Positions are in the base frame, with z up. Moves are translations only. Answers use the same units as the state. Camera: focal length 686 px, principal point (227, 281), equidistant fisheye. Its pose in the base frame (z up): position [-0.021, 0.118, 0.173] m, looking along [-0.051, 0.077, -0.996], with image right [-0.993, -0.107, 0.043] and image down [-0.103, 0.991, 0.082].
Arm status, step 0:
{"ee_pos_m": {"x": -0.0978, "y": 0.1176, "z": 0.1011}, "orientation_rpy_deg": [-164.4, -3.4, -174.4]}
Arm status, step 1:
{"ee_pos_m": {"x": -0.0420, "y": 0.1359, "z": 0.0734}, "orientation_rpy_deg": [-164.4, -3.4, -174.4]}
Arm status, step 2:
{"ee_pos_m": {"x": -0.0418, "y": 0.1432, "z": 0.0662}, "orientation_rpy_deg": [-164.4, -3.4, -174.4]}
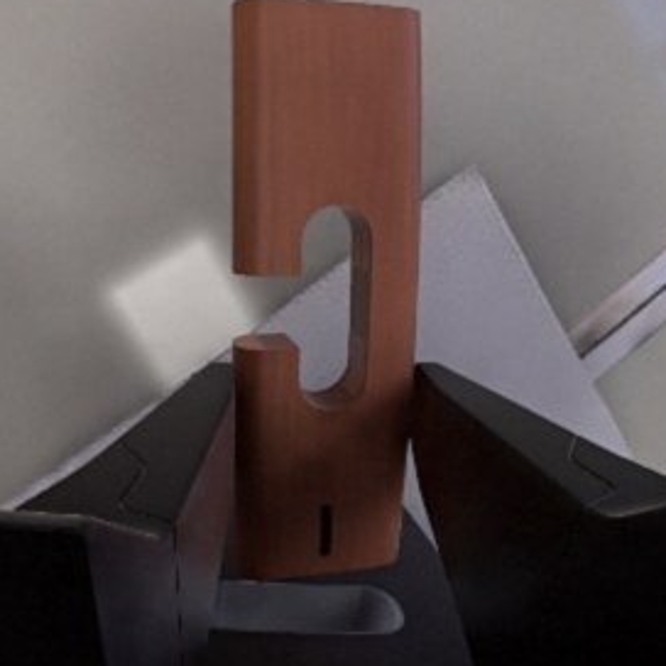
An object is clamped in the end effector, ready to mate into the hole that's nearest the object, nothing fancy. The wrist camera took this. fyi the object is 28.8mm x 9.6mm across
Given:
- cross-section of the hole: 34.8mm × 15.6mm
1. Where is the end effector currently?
{"x": -0.0418, "y": 0.1432, "z": 0.0662}

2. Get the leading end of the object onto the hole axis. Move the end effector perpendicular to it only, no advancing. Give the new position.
{"x": -0.0393, "y": 0.1432, "z": 0.0683}

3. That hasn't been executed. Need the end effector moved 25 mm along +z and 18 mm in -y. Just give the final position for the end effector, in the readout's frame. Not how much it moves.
{"x": -0.0418, "y": 0.1252, "z": 0.0912}

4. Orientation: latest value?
[-164.4, -3.4, -174.4]
